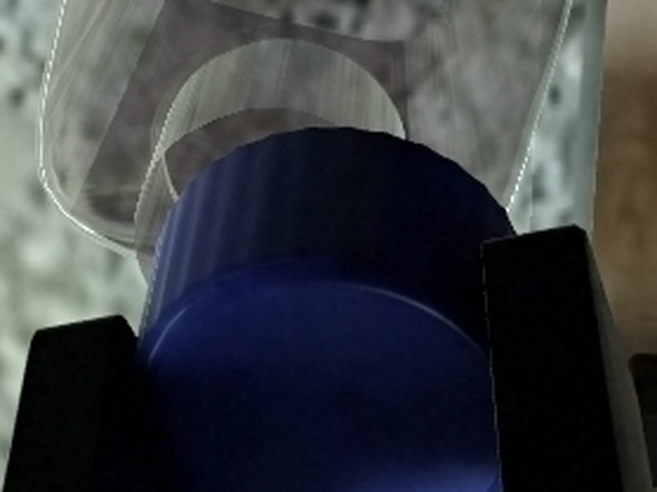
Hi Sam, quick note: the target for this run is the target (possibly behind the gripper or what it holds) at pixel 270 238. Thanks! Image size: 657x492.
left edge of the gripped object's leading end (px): (154, 262)
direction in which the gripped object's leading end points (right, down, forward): [0.10, -0.49, 0.86]
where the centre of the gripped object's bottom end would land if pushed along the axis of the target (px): (342, 214)
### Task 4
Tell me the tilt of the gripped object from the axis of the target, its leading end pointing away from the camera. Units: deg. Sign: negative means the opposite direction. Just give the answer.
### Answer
-12
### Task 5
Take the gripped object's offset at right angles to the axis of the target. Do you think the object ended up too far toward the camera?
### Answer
Yes
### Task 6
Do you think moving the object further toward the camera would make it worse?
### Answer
Yes
